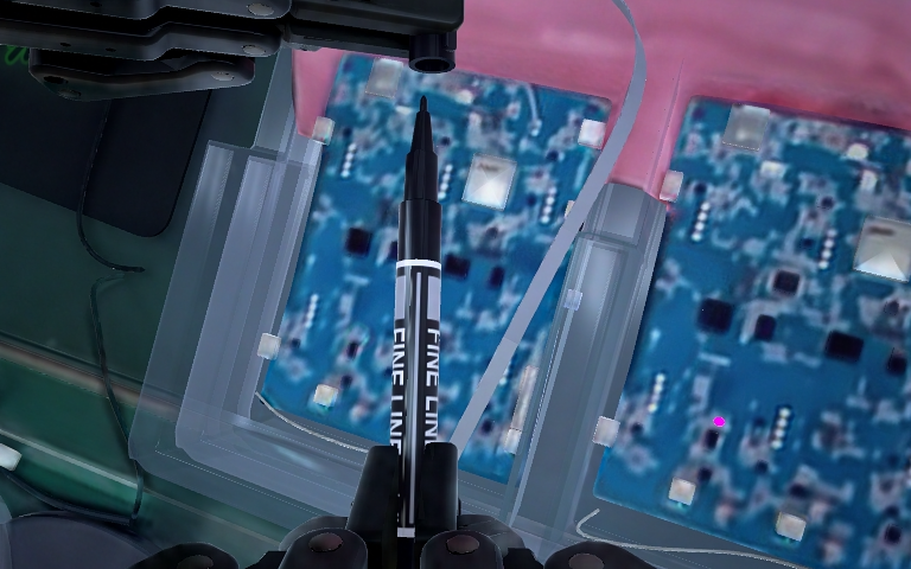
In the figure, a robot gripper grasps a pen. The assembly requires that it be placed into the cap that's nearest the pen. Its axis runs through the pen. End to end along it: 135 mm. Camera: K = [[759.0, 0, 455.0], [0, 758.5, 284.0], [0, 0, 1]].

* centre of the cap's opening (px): (432, 65)
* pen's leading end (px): (423, 95)
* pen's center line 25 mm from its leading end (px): (420, 199)
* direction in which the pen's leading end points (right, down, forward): [0.02, -0.98, 0.19]
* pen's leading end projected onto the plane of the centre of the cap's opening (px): (424, 64)
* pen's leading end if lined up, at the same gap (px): (431, 96)

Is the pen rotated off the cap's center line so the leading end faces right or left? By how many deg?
0°

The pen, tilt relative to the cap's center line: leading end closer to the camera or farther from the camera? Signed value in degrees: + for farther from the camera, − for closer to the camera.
6

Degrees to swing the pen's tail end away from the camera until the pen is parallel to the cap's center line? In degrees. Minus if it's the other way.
6
